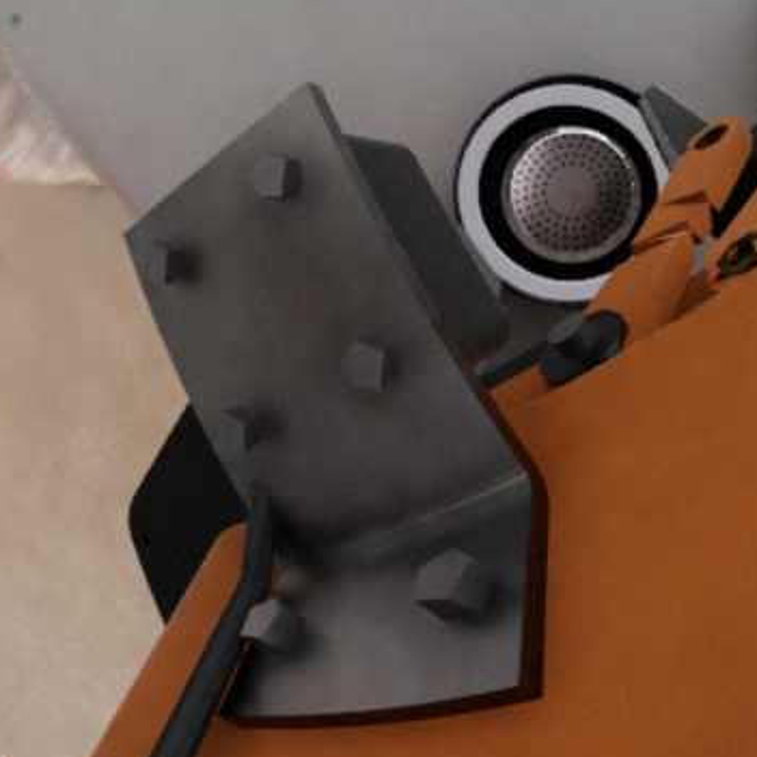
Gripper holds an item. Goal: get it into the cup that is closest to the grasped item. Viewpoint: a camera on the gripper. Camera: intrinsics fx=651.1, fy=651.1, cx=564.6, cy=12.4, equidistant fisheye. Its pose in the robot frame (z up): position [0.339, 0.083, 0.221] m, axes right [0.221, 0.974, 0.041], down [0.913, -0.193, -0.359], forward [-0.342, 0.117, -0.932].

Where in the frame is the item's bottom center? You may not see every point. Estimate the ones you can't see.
(566, 195)

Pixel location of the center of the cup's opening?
(573, 189)

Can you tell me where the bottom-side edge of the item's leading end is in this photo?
(570, 299)

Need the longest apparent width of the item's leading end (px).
220 px

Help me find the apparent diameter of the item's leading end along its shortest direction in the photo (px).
212 px

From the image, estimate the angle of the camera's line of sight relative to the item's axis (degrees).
13°

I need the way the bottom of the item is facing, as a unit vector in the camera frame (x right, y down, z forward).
[0.13, 0.10, 0.99]

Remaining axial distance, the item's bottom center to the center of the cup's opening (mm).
Can't tell exactly from nearly end-on: about 0 to 19 mm. A look from the side would help.

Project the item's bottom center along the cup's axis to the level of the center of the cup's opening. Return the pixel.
(565, 198)

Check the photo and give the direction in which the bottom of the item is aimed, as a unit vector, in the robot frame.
[-0.22, 0.22, -0.95]

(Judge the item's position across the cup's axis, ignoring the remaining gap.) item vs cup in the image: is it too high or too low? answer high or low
low

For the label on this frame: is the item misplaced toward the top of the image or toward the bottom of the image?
Bottom

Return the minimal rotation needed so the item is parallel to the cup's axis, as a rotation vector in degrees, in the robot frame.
[-13, -13, 0]

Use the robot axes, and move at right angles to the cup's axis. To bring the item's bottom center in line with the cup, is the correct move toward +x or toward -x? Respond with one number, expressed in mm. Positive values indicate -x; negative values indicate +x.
2
